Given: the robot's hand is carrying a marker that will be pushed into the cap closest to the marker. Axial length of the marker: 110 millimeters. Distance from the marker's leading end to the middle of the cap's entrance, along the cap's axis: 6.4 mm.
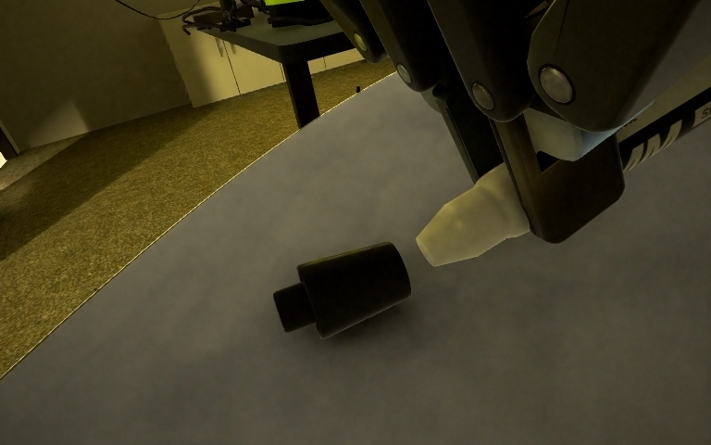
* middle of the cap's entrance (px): [396, 269]
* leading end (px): [425, 252]
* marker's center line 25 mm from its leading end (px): [512, 198]
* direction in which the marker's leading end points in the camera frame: [-0.86, 0.51, -0.09]
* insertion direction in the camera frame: [-0.93, 0.31, -0.20]
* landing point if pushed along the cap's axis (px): [400, 261]

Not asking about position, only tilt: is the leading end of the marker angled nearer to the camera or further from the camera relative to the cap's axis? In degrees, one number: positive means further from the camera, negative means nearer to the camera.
8

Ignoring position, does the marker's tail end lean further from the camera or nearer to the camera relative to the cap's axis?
nearer

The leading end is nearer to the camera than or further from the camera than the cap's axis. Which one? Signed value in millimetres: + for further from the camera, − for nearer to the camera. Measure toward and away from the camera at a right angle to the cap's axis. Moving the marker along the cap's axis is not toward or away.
-6.6

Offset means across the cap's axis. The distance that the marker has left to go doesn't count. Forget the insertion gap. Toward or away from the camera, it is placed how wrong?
Too much toward the camera
